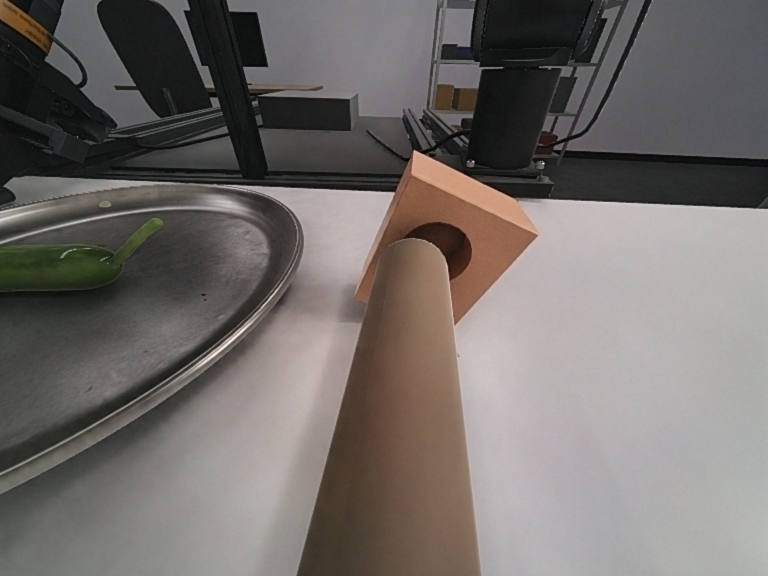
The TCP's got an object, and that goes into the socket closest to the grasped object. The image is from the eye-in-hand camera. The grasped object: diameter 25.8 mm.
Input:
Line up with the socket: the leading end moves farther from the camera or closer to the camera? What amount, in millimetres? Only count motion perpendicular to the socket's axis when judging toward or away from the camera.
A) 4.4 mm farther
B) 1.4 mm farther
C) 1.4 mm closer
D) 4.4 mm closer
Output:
B
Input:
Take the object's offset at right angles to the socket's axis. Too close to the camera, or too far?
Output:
Too close.
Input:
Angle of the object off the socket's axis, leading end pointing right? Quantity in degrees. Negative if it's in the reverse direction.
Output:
1
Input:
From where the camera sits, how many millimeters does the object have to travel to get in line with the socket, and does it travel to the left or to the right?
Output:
8.6 mm, to the right
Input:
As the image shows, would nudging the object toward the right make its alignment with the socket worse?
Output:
No
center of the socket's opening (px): (434, 255)
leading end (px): (412, 266)
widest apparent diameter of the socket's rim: 74 px
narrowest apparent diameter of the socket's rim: 62 px
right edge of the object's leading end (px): (445, 265)
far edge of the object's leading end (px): (413, 291)
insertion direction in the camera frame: [0.11, -0.64, 0.76]
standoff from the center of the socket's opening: 9.0 mm
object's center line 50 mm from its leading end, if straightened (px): (405, 387)
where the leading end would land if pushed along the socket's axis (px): (412, 253)
